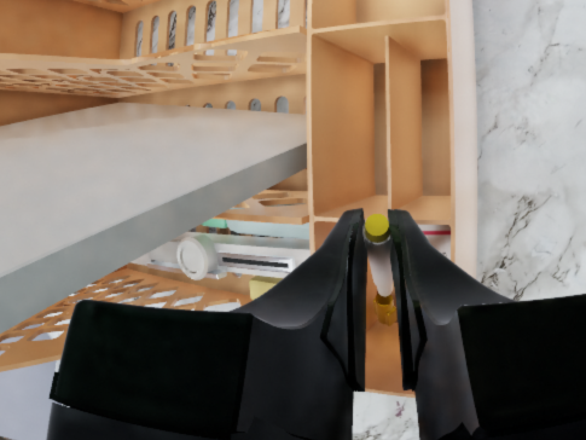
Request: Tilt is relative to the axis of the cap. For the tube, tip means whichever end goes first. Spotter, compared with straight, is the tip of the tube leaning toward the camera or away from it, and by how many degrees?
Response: Away from the camera, 14°
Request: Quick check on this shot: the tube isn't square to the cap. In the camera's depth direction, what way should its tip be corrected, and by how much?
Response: Toward the camera, 14°
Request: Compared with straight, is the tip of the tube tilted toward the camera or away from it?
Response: The tip is tilted 14° away from the camera.
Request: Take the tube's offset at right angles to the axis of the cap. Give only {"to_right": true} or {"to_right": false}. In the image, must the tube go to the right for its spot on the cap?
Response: {"to_right": false}
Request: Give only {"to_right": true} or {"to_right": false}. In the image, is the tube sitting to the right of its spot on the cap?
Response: {"to_right": true}
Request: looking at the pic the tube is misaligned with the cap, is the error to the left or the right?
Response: to the right
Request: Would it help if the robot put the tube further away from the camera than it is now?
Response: Yes
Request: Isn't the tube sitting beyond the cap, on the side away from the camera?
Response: No
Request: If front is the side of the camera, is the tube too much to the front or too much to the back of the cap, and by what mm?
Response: Too much to the front, 3.1 mm.
